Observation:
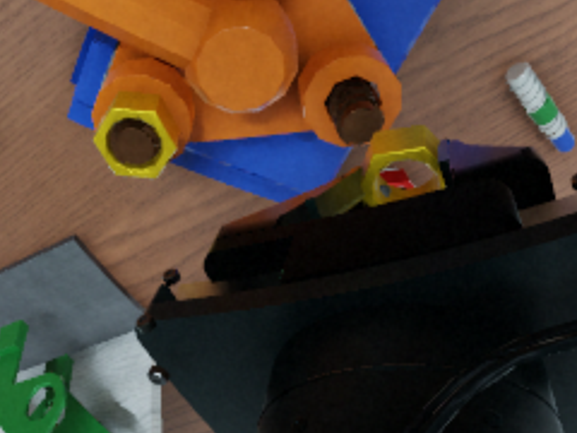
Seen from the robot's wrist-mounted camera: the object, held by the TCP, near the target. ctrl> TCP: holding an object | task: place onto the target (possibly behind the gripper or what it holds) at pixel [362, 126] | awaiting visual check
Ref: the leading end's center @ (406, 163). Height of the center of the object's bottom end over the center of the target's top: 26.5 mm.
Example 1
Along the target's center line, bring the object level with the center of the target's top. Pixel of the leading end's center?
(387, 128)
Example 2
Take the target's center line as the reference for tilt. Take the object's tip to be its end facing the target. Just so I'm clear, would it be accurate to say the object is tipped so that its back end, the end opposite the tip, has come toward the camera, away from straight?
Yes
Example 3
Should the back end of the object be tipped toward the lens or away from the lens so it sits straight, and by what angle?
Away from the lens, 7°
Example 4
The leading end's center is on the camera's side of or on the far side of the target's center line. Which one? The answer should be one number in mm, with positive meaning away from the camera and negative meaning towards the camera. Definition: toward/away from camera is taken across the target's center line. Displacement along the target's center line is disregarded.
5.8
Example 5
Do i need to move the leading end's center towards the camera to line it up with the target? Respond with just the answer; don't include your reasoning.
yes
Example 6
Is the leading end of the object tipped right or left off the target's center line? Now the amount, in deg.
15° right
